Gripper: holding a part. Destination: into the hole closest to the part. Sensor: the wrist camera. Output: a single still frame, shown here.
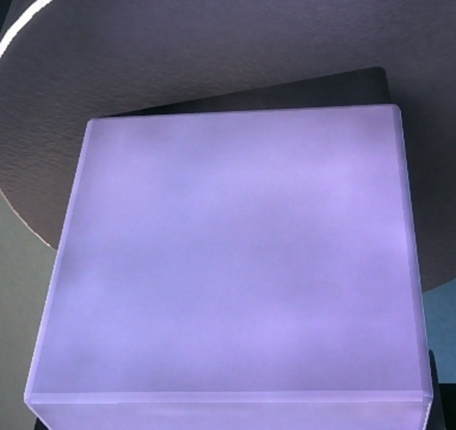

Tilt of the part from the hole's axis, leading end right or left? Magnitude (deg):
0 degrees
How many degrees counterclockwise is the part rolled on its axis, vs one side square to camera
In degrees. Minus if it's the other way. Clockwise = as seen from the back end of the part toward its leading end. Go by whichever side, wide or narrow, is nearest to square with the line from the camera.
7
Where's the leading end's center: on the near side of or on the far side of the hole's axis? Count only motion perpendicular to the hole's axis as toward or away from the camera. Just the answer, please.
Near side
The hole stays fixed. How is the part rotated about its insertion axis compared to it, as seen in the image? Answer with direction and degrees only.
clockwise 10 degrees
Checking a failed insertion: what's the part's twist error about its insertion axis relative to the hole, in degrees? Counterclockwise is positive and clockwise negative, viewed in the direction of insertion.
-10°
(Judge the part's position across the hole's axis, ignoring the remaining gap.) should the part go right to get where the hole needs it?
yes
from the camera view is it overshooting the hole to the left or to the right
to the left
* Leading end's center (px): (254, 201)
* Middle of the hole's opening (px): (267, 184)
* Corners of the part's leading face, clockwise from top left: (86, 113), (400, 99), (385, 269), (149, 274)
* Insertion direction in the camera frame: [0.04, -0.80, 0.59]
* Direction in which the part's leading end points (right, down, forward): [0.04, -0.80, 0.60]
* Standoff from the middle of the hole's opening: 7.3 mm
